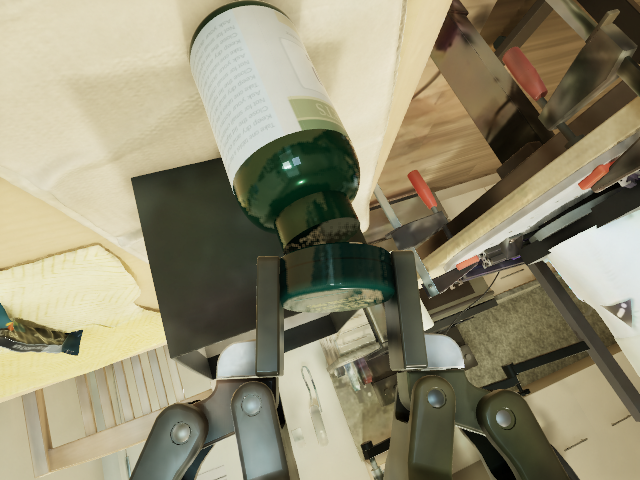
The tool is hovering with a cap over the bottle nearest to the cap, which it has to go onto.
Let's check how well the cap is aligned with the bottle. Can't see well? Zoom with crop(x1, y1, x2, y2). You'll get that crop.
crop(240, 170, 410, 340)
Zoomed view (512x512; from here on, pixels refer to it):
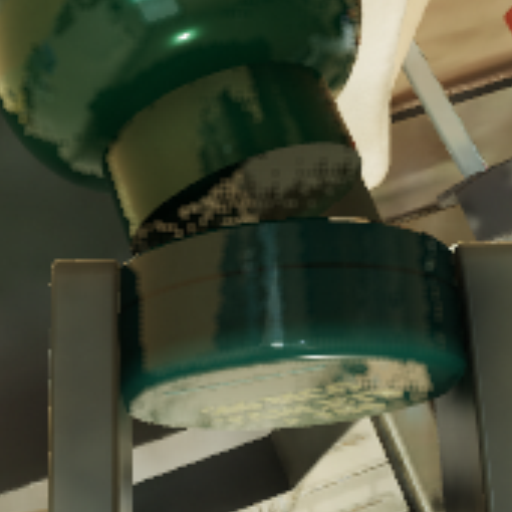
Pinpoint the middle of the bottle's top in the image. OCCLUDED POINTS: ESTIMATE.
(248, 209)
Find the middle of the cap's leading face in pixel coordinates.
(280, 277)
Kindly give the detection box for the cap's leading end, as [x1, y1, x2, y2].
[108, 214, 452, 324]
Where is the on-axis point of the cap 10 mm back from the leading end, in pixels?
(288, 361)
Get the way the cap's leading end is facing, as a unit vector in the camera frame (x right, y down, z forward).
[-0.07, -0.93, 0.36]
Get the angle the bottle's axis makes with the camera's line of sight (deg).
70
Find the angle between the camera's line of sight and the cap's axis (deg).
72
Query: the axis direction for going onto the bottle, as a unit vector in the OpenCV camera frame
[-0.36, -0.87, 0.35]
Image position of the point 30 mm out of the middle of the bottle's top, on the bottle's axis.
(343, 438)
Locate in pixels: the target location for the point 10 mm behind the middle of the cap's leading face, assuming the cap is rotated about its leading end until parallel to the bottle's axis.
(313, 356)
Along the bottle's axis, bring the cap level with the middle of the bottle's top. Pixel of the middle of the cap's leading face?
(247, 197)
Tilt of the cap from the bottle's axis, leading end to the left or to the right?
Right
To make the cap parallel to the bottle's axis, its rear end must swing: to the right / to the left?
Right
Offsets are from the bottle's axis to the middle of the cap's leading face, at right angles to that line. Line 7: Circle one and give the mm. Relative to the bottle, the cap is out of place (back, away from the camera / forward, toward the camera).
Forward, toward the camera, 4.1 mm
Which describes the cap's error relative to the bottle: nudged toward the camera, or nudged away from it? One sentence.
It's nudged toward the camera.
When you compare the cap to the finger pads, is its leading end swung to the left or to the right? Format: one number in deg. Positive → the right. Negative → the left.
-2
